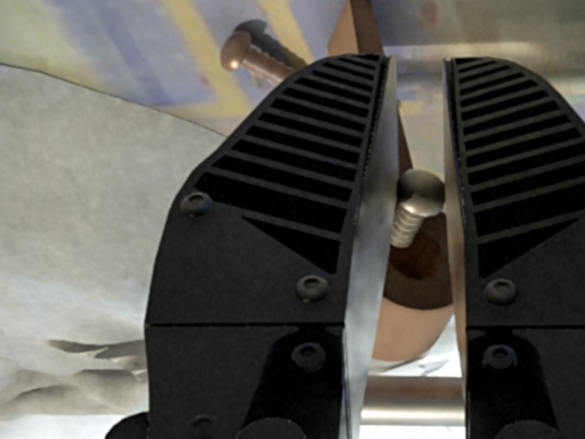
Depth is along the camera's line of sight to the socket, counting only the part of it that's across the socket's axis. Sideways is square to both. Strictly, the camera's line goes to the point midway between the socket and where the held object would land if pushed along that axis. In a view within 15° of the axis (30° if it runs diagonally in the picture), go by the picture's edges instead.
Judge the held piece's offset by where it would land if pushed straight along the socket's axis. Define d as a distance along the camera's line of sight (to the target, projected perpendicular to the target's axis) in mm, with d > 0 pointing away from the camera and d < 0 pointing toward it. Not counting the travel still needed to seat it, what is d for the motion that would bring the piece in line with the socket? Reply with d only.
1.8
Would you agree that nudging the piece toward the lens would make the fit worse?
Yes
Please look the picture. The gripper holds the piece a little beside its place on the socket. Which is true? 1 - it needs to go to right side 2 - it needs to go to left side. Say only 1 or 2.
1
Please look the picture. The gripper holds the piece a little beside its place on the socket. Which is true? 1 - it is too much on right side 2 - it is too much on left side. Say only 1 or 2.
2
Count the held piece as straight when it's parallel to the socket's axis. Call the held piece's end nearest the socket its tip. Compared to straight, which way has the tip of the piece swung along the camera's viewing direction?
Toward the camera
